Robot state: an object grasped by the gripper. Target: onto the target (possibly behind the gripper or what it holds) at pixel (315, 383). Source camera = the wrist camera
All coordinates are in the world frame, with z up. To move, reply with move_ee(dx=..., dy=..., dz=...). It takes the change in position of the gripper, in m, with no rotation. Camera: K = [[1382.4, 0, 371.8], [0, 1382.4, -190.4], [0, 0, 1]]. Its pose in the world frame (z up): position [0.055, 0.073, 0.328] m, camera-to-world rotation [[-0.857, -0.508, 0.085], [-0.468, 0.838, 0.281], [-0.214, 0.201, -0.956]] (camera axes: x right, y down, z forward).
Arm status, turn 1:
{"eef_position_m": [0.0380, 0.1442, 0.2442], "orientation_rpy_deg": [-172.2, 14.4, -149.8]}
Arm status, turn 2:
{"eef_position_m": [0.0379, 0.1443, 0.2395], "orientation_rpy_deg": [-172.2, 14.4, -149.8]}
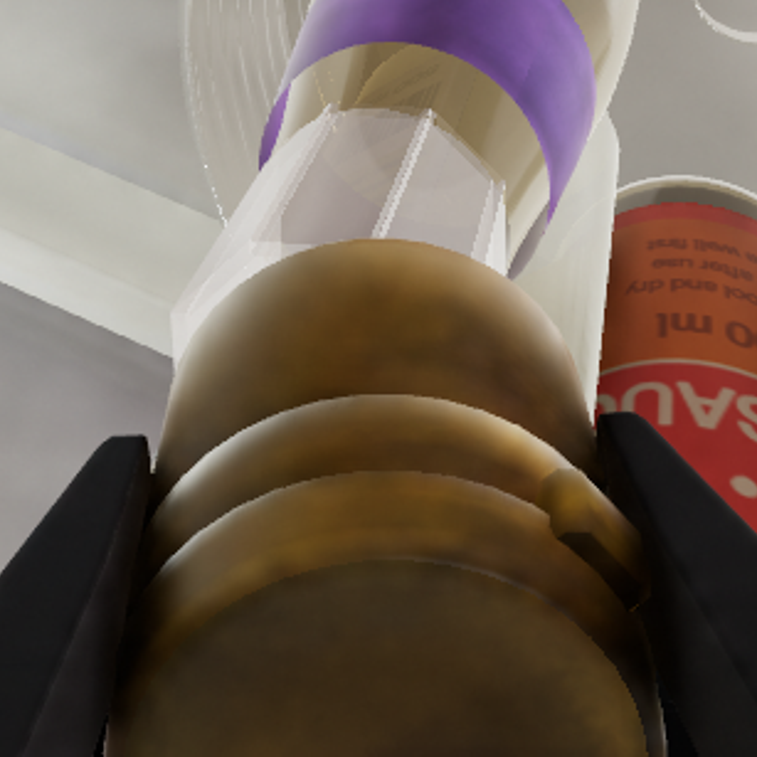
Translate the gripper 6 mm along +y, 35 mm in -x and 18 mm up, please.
move_ee(dx=-0.0350, dy=0.0060, dz=0.0180)
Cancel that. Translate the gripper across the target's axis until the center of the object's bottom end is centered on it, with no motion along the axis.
move_ee(dx=0.0050, dy=0.0056, dz=0.0000)
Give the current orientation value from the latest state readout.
[-172.2, 14.4, -149.8]
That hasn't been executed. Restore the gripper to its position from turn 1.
move_ee(dx=0.0001, dy=-0.0001, dz=0.0047)
